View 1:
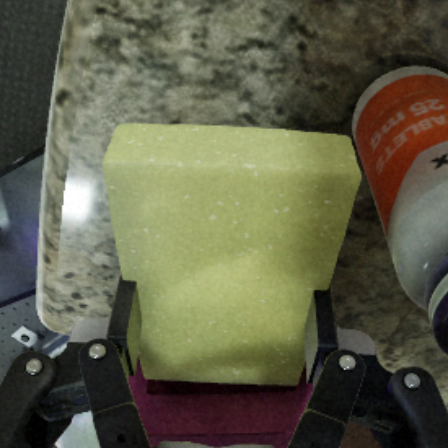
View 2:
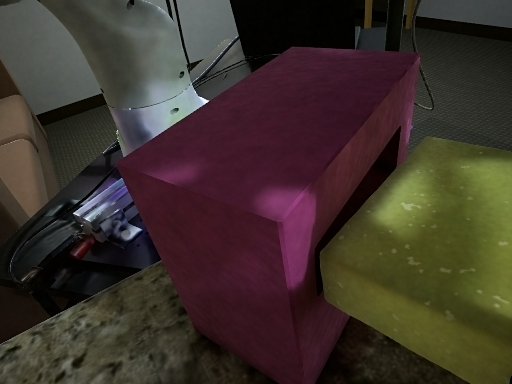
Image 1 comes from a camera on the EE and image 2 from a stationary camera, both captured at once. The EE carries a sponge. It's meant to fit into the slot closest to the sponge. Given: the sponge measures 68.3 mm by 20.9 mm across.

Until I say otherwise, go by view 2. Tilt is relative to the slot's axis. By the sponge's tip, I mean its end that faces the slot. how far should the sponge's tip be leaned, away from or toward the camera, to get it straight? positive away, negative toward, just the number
-7.6°
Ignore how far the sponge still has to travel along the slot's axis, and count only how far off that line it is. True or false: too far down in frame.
True
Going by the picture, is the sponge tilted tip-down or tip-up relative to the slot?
tip-up
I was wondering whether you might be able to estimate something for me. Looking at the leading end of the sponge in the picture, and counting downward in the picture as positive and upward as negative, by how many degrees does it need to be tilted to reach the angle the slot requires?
+2.7°
